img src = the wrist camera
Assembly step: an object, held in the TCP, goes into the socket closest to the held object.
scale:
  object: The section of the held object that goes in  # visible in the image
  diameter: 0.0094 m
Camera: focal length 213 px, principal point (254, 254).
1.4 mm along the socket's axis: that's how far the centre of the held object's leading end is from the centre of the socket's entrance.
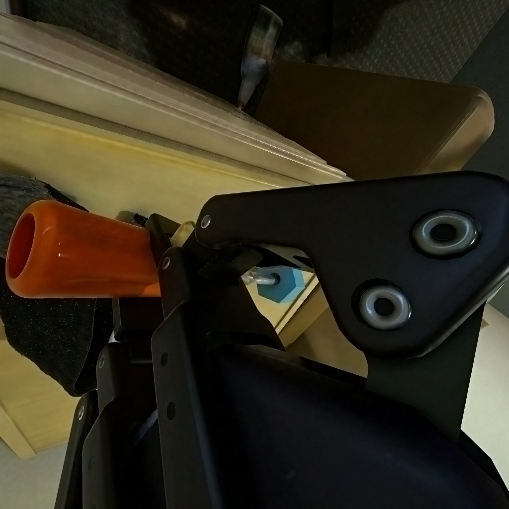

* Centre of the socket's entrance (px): (274, 279)
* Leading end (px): (277, 281)
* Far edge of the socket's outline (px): (268, 278)
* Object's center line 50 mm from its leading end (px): (253, 277)
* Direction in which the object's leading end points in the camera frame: [0.49, 0.16, 0.86]
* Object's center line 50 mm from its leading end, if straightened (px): (253, 278)
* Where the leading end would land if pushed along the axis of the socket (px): (277, 281)
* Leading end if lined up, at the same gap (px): (273, 278)

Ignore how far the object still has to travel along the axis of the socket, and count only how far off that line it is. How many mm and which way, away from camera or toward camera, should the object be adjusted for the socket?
4.1 mm away from the camera.

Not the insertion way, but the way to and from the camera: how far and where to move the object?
4.1 mm farther from the camera

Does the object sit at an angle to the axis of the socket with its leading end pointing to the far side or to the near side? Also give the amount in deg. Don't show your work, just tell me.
Far side, 1 degree
